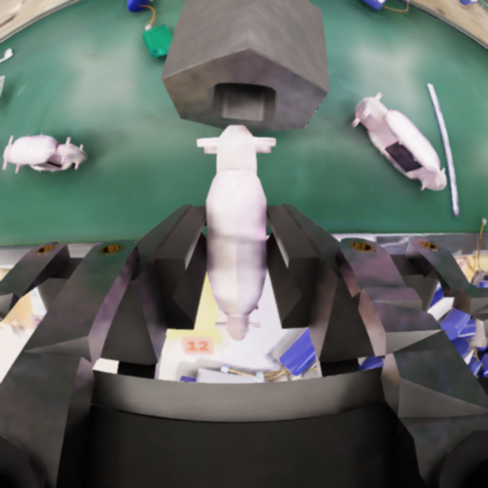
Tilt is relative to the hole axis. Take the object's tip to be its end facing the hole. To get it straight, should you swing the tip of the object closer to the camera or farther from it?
farther

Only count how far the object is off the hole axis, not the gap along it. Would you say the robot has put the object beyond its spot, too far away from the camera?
No

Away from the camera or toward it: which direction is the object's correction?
Away from the camera.

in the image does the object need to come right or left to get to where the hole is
right

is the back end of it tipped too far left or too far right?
right

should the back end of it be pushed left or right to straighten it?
left

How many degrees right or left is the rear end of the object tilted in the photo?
5° right.
